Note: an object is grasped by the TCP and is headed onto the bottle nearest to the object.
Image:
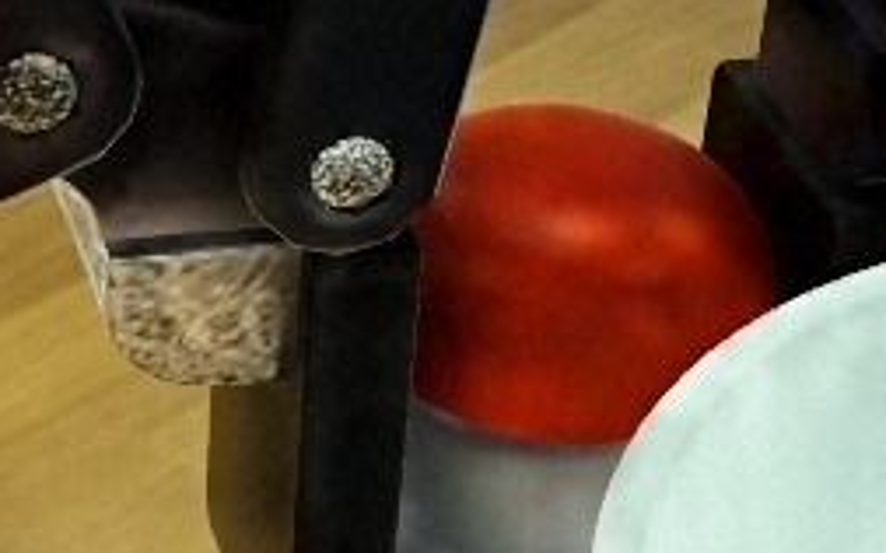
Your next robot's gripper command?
Swing the object's rear end 5° left and 7° to the far side, pivoting on its bottom. Move the object 1 mm left and 2 mm to the far side. Then guide it straight on.
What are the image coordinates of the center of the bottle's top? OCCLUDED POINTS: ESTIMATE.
[546, 368]
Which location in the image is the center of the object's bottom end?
[558, 312]
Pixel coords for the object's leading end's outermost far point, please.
[567, 193]
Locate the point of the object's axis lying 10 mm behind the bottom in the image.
[577, 195]
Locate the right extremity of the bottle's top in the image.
[700, 378]
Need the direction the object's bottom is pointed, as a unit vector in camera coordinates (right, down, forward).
[-0.20, 0.76, 0.61]
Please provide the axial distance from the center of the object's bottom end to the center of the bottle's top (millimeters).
6 mm
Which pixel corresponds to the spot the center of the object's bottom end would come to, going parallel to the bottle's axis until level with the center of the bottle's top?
[554, 386]
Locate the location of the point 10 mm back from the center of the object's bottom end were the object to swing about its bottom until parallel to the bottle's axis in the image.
[566, 184]
